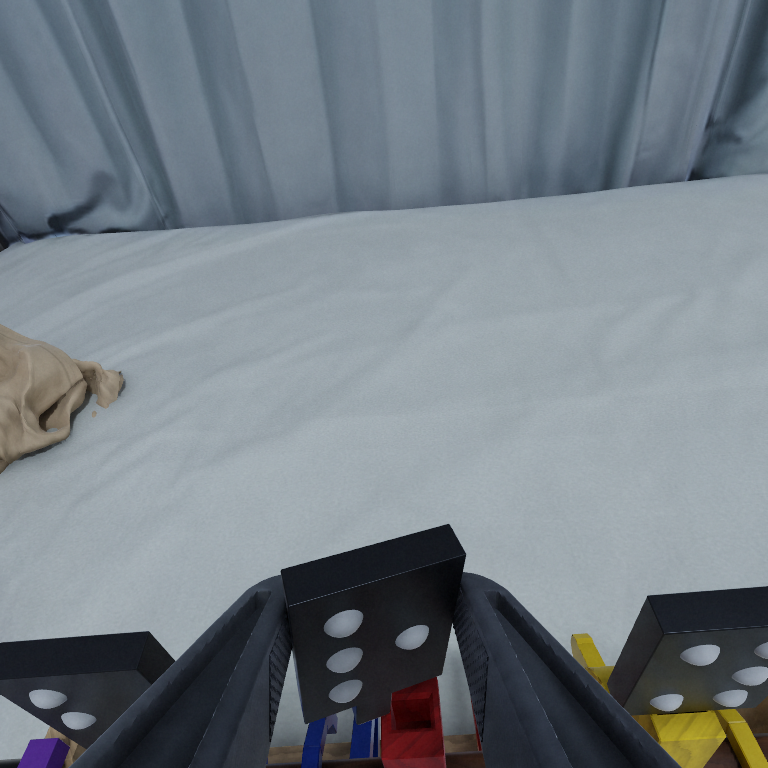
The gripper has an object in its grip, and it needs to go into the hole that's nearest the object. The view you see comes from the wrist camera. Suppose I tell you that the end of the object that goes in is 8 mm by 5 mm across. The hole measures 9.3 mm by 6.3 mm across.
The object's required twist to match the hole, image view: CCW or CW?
CW

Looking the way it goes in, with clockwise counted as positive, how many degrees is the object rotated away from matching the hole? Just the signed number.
-18

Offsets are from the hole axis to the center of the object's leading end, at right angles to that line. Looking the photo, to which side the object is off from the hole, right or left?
Left

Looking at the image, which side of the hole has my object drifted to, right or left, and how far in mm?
Left, 9 mm

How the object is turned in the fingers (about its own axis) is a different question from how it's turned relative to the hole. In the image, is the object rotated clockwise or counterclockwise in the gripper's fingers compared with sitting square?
counterclockwise

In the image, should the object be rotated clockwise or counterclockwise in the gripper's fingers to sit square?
clockwise
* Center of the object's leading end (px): (370, 712)
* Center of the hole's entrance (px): (410, 712)
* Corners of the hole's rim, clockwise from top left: (388, 697), (430, 694), (433, 728), (389, 730)
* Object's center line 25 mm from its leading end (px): (372, 658)
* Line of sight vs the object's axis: 21 degrees
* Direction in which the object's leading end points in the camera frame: [-0.03, 0.81, 0.58]
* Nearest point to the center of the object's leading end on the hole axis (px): (408, 704)
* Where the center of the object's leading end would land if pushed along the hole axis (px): (372, 720)
